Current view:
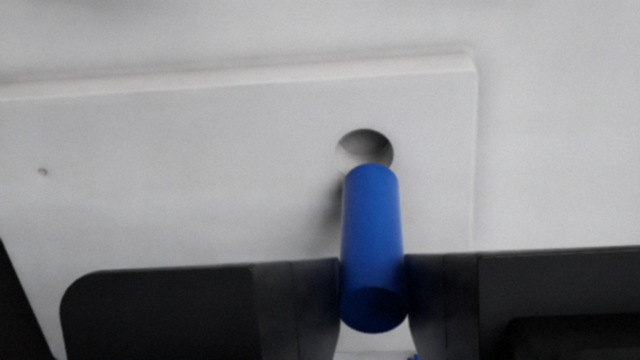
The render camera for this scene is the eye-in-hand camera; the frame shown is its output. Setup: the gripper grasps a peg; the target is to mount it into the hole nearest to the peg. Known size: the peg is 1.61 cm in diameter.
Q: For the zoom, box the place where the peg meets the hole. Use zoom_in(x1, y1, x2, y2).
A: zoom_in(240, 20, 530, 310)
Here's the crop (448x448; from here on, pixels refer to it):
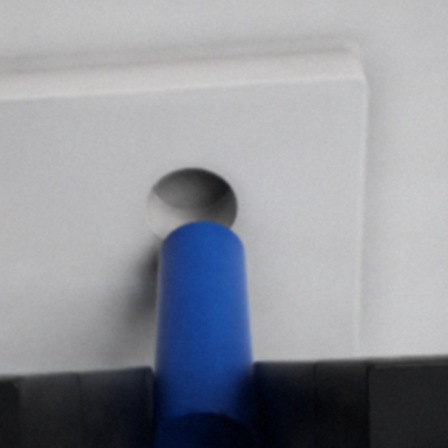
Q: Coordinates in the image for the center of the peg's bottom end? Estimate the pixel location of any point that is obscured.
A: [201, 255]
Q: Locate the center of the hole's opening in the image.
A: [191, 208]
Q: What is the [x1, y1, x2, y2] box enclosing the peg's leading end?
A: [158, 219, 245, 290]
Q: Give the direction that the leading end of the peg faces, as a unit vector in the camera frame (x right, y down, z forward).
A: [0.05, -0.57, 0.82]
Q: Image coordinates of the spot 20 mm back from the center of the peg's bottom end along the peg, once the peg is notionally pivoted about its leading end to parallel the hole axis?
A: [203, 319]
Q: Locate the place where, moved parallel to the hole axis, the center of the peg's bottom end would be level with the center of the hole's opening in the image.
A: [201, 247]
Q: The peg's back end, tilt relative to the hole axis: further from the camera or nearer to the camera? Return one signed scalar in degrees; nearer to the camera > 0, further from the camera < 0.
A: -2
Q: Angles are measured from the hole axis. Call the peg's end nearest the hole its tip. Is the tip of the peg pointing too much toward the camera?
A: Yes
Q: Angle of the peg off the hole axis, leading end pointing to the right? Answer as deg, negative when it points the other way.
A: 0
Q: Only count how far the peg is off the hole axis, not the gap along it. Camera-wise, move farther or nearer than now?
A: Nearer
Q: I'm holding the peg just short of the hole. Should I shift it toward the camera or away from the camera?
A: I should shift it toward the camera.
